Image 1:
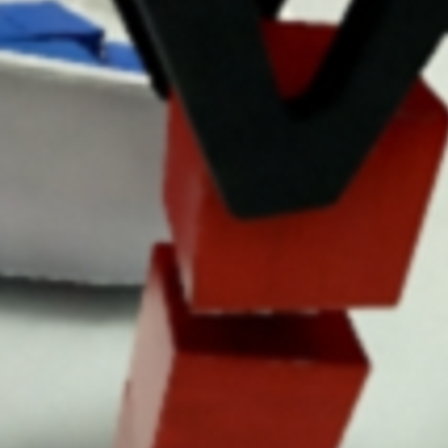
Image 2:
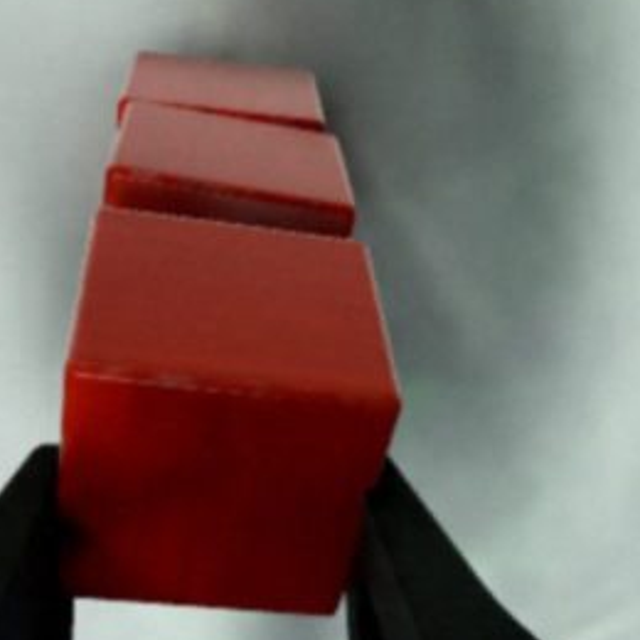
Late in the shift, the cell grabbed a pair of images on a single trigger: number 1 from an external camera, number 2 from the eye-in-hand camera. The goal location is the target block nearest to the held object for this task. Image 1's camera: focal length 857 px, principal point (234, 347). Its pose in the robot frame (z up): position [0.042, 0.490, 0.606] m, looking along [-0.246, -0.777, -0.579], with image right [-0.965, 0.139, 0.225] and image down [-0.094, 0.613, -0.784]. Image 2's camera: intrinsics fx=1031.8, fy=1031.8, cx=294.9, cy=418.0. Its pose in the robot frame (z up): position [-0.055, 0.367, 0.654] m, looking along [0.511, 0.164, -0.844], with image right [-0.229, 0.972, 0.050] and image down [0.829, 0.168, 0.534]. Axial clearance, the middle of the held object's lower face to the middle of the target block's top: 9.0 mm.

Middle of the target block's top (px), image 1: (258, 298)
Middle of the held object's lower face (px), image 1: (273, 252)
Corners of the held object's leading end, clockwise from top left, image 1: (161, 200), (340, 201), (400, 311), (188, 316)
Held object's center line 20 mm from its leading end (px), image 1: (293, 135)
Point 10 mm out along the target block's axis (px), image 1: (274, 246)
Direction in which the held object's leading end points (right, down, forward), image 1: [-0.12, 0.77, 0.63]
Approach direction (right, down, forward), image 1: [-0.22, 0.78, 0.58]
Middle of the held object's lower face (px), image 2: (216, 333)
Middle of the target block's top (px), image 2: (215, 302)
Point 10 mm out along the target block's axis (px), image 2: (214, 338)
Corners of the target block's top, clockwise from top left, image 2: (105, 164), (360, 208), (309, 419), (82, 388)
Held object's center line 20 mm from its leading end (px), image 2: (216, 438)
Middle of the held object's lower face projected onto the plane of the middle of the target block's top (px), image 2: (217, 301)
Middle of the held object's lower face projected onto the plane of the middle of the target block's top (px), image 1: (259, 299)
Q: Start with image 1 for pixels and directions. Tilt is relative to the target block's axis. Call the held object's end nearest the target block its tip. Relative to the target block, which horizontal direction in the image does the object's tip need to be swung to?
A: Left
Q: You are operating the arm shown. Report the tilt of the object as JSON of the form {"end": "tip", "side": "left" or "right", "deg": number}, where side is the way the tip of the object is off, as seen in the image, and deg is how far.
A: {"end": "tip", "side": "right", "deg": 6}
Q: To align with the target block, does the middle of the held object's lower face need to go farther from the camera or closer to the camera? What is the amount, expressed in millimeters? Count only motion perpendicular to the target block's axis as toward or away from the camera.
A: 0 mm
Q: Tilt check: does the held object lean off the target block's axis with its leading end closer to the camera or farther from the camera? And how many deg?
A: 4° farther
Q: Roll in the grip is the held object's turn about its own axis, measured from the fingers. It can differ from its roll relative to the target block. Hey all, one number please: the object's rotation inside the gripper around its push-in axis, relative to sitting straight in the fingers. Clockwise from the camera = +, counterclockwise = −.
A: 8°
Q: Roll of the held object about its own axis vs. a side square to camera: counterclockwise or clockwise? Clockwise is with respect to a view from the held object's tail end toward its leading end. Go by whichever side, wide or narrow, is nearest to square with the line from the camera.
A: Counterclockwise
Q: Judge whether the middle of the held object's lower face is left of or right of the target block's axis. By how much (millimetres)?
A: 0 mm
